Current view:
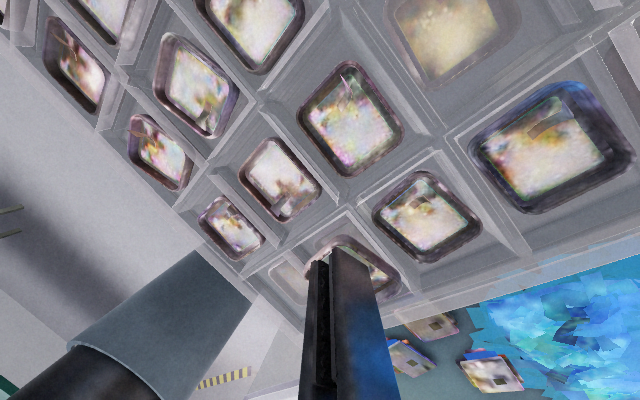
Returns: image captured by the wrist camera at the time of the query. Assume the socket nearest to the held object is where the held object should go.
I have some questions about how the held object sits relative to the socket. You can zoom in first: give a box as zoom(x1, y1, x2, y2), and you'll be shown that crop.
zoom(240, 130, 480, 370)
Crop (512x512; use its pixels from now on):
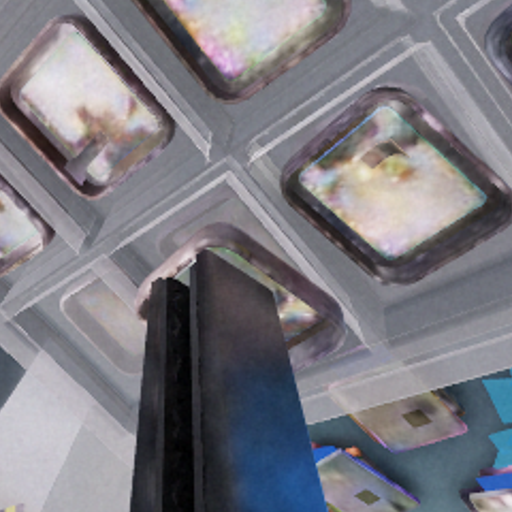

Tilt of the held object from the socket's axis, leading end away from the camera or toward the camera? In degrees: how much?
5° toward

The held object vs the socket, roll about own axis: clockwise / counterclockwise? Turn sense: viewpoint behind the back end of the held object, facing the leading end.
counterclockwise

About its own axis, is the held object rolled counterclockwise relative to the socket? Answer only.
yes

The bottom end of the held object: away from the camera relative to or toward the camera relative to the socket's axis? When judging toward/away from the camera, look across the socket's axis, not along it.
toward

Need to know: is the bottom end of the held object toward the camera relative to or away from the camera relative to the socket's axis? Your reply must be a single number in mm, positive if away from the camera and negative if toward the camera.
-7.9

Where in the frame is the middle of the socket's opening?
[229, 303]

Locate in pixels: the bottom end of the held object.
[237, 297]

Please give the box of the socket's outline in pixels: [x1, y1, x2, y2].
[101, 178, 371, 401]

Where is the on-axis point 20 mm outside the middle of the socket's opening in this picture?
[217, 358]

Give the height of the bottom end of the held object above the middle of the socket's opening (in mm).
5.4

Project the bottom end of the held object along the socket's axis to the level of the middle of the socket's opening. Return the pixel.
[239, 284]
